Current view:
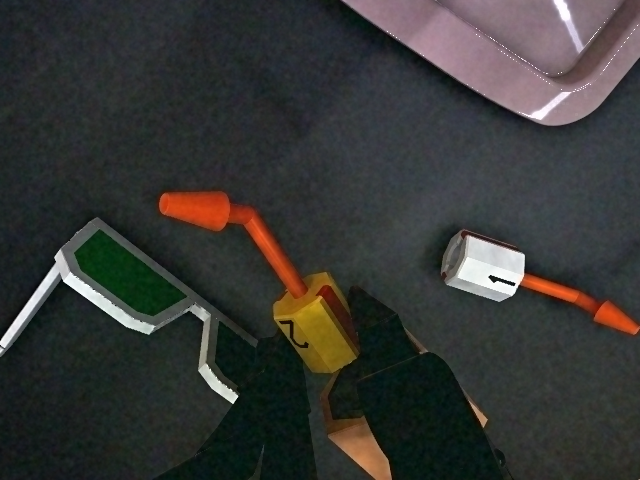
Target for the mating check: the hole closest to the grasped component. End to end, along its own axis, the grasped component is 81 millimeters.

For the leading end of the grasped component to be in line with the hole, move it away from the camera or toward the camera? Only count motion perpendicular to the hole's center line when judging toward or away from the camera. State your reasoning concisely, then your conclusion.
Leading end at (339, 349), hole at (365, 375)
Gap along the axis ≈ 13.9 mm
Pushed straight in, it lands at (363, 373)
Its miss has a component of 2.7 px away from the camera
Scale that way ≈ 1.34 px/mm
Offset = 2.7 / 1.34 = 2.0 mm
=> toward

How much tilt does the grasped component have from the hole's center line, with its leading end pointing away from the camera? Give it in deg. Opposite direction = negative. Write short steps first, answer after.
If it were straight, the grasped component would be seen about 65° from end-on
It's seen about 59° from end-on
Its tail end leans 65 - 59 = 6° toward the camera, so its leading end points away from the camera
=> 6

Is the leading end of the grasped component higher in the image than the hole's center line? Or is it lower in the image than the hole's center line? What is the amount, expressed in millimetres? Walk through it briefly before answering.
Leading end at (339, 349), hole at (365, 375)
Gap along the axis ≈ 13.9 mm
Pushed straight in, it lands at (363, 373)
Its miss has a component of 0.2 px up in the image
Scale that way ≈ 2.71 px/mm
Offset = 0.2 / 2.71 = 0.1 mm
=> higher, 0.1 mm

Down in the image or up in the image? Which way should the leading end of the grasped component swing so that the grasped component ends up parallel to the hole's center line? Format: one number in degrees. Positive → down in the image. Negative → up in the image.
-10
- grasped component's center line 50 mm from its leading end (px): (265, 240)
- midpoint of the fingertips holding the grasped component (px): (325, 318)
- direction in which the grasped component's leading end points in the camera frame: [0.51, 0.80, 0.31]
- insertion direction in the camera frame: [0.68, 0.70, 0.22]
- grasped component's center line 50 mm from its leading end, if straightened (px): (241, 255)
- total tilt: 13°
